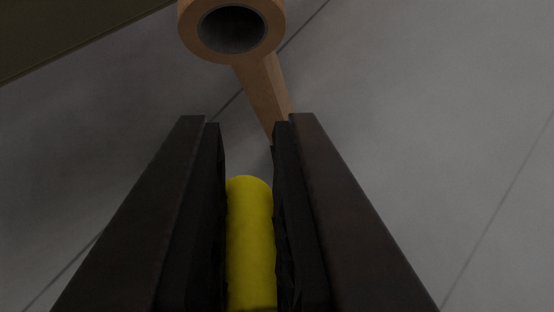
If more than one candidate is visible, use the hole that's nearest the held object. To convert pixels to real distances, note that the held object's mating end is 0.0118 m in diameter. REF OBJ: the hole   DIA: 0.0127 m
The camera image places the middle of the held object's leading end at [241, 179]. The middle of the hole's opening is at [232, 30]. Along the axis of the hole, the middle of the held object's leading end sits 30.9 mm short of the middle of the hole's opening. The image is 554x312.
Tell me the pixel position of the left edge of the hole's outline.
[200, 31]

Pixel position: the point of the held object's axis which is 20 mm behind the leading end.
[252, 293]

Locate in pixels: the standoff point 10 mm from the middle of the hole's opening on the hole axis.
[235, 70]

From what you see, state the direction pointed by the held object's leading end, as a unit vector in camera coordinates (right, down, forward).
[-0.12, -0.84, 0.53]

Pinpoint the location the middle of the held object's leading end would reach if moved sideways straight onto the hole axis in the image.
[242, 169]

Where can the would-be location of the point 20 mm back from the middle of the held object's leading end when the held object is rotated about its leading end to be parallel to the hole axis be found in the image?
[249, 295]

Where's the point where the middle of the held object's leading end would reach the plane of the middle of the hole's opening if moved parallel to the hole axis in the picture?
[232, 43]

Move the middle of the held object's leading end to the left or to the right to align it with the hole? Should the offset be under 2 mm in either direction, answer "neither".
neither

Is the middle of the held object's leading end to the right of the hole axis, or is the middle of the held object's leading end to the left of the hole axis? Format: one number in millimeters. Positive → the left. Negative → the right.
0.2

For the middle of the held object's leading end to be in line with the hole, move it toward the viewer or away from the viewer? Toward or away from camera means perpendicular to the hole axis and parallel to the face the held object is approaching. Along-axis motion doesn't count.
toward

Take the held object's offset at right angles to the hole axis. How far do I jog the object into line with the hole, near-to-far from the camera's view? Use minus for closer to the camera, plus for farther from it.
-3.7 mm

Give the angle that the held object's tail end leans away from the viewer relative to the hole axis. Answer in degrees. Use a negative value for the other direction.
-3

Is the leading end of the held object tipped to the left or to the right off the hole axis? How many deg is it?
left, 1 degree
